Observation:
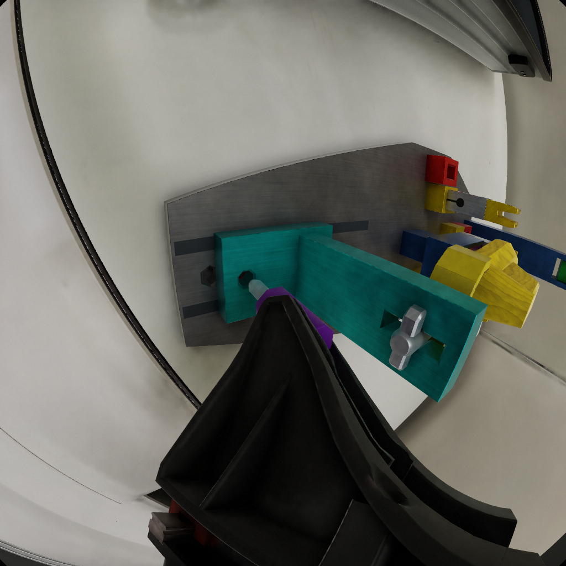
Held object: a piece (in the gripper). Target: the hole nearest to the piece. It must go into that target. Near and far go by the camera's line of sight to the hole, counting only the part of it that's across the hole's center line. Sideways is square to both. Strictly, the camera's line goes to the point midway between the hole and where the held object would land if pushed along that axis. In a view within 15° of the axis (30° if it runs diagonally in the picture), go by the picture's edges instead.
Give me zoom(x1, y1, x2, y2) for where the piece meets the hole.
zoom(200, 240, 300, 340)
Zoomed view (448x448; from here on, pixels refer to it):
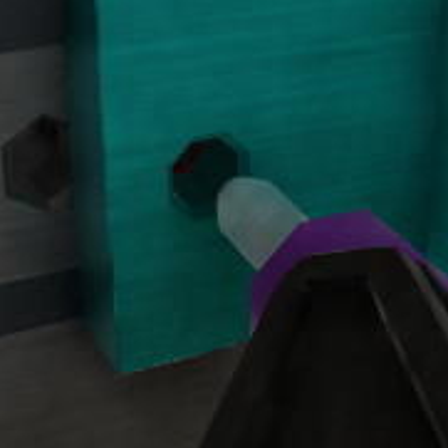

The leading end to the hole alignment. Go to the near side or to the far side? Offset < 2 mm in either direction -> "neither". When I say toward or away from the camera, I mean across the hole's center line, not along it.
far side

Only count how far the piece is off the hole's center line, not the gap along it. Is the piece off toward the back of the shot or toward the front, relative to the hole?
Toward the front

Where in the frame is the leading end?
(236, 196)

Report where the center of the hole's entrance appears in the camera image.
(209, 176)

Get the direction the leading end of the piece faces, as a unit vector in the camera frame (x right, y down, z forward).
[-0.49, -0.41, 0.77]

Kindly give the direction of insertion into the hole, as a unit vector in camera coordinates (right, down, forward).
[-0.52, -0.36, 0.77]

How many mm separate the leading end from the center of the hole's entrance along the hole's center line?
12.3 mm

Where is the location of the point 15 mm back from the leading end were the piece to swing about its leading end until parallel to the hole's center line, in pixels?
(296, 247)

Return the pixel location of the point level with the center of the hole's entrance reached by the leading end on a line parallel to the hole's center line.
(193, 160)

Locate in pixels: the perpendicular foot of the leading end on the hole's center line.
(252, 212)
